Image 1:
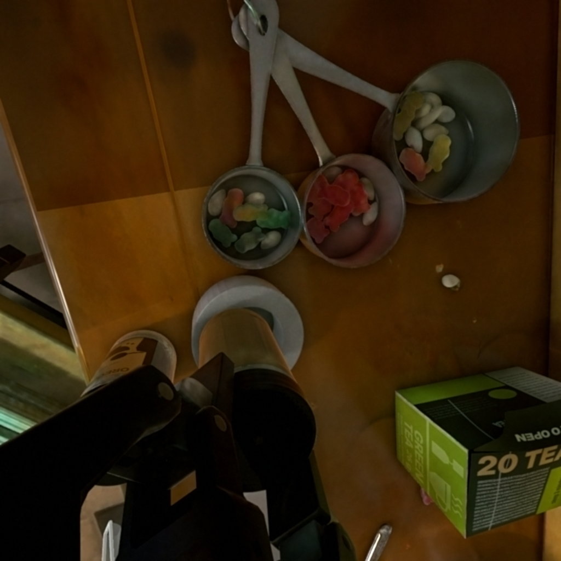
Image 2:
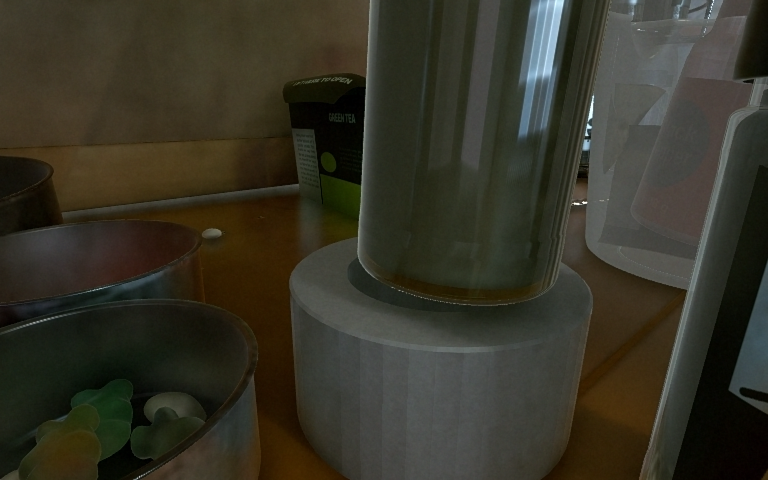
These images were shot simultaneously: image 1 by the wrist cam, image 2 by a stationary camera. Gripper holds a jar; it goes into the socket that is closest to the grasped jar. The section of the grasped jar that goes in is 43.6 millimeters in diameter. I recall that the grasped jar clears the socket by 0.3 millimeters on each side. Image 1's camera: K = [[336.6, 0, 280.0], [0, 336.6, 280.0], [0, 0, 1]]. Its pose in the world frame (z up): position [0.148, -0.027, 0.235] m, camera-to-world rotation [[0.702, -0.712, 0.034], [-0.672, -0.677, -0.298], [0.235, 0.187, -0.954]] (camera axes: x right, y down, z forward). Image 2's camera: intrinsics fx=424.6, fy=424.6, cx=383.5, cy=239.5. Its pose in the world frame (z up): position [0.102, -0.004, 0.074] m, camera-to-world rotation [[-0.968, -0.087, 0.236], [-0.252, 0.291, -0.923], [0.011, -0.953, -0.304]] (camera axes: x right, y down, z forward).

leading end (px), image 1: [236, 341]
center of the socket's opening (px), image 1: [249, 340]
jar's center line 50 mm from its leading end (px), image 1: [245, 383]
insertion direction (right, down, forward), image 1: [-0.24, -0.19, 0.95]
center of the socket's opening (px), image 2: [435, 270]
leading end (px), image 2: [453, 266]
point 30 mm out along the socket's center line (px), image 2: [441, 148]
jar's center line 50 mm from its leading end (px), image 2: [482, 21]
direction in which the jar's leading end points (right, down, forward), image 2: [-0.06, 0.95, 0.30]
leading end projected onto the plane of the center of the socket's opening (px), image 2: [452, 285]
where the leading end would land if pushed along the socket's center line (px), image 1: [235, 338]

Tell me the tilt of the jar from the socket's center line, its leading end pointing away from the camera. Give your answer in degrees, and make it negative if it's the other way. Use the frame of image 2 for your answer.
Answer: -1

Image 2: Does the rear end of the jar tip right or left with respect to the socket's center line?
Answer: right

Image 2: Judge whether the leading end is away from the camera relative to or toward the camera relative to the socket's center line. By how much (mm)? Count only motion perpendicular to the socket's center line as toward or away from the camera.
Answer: toward, 8.5 mm

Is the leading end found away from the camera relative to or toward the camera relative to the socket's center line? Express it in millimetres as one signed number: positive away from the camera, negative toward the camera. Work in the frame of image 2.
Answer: -8.5

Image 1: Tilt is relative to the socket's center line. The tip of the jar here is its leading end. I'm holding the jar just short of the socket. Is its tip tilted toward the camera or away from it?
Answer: Toward the camera.

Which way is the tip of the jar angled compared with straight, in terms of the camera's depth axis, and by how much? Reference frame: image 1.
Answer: Toward the camera, 2°
